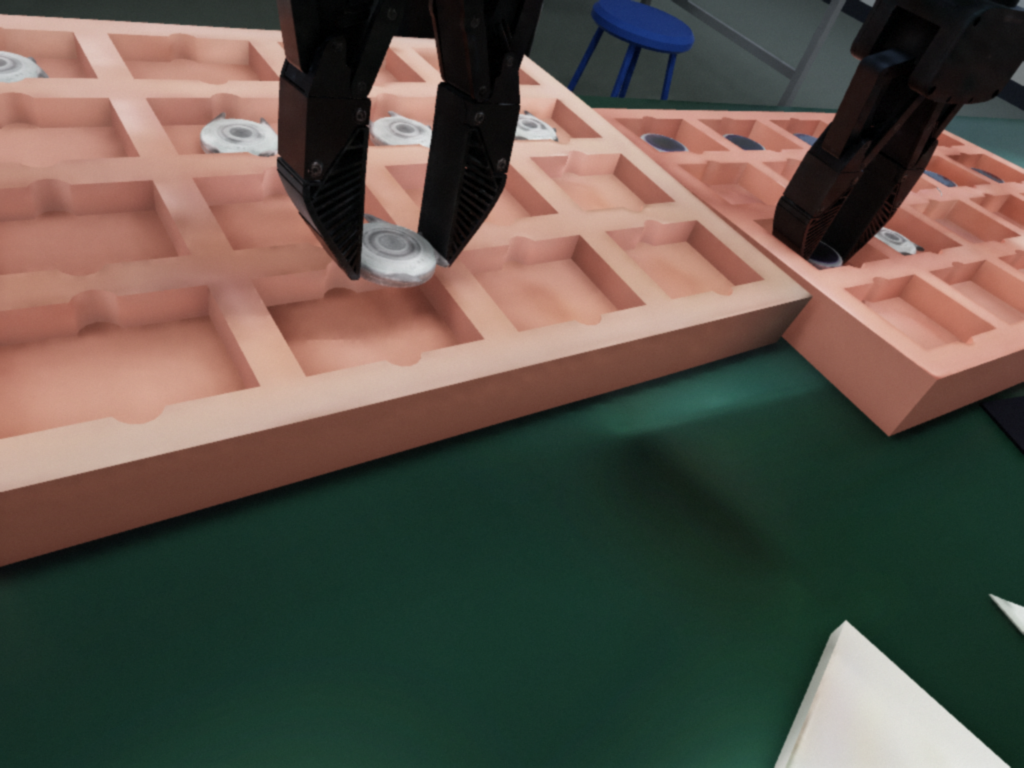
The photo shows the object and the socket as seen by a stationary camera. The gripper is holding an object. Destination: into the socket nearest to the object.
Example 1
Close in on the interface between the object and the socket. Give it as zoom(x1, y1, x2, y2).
zoom(100, 90, 600, 590)
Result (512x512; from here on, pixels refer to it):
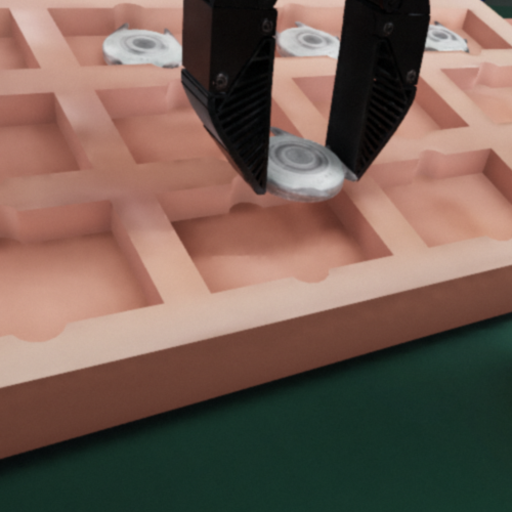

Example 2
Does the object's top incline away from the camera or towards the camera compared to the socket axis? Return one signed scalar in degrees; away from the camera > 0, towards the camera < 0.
2

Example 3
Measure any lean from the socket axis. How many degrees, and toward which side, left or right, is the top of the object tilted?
2 degrees, right

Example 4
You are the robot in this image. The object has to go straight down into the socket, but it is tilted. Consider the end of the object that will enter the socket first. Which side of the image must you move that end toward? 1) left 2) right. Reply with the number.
2

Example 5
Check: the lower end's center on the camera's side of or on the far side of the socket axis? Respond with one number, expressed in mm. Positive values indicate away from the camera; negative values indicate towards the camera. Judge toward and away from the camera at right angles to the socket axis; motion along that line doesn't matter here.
24
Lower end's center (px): (294, 176)
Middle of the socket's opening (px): (276, 226)
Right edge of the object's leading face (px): (341, 186)
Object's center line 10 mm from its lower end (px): (298, 157)
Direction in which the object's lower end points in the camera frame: [-0.28, 0.72, 0.63]
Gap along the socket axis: 10 mm
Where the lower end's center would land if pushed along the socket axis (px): (292, 194)
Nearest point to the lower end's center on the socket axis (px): (278, 207)
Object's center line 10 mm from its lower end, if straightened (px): (297, 157)
